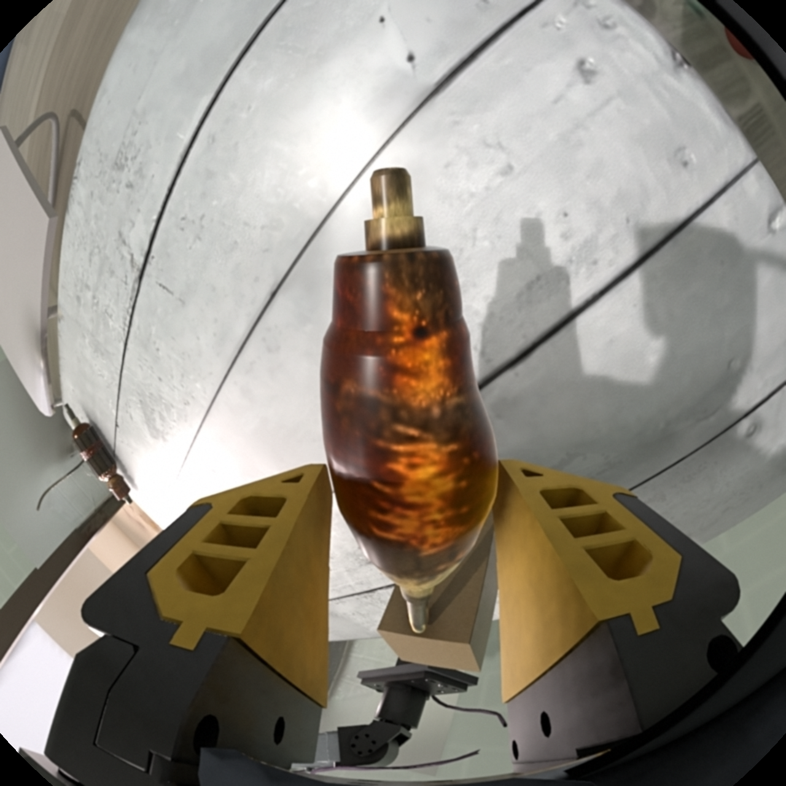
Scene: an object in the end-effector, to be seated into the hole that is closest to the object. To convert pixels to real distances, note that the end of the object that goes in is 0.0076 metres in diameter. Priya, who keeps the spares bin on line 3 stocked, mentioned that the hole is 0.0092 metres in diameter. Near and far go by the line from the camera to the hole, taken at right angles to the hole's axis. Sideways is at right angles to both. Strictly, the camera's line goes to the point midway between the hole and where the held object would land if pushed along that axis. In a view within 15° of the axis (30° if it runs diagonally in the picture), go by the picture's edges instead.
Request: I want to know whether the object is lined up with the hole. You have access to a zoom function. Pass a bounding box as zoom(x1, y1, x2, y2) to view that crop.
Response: zoom(360, 580, 460, 680)
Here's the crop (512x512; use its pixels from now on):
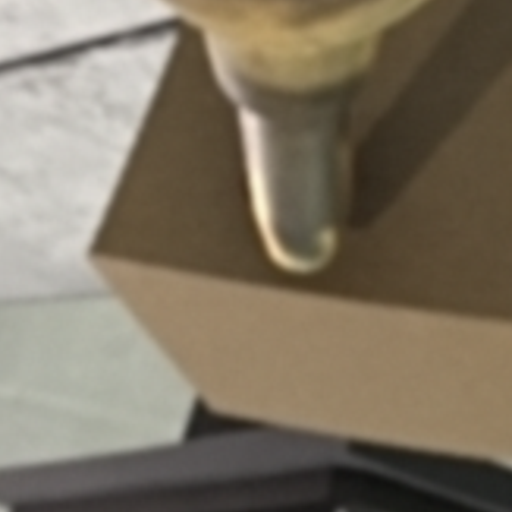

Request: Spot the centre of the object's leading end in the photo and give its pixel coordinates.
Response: [305, 244]

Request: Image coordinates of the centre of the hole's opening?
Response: [297, 177]

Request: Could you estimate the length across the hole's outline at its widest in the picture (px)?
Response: 111 px

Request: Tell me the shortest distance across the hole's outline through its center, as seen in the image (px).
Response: 90 px

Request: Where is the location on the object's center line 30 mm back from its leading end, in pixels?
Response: [289, 52]

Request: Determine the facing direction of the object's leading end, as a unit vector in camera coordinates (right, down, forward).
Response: [0.09, 0.90, 0.43]

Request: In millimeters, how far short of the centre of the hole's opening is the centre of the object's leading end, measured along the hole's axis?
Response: 1 mm

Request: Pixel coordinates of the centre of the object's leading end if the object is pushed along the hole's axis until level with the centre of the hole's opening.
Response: [309, 251]

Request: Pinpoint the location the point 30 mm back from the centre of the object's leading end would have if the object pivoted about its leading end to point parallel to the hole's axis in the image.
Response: [198, 64]

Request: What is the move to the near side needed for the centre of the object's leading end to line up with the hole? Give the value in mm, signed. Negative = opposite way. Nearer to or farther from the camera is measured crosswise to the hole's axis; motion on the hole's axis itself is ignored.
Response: -7

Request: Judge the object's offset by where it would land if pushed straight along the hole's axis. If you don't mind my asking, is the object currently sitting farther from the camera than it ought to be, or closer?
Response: closer

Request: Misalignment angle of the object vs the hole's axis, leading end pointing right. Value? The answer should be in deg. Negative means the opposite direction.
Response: -11
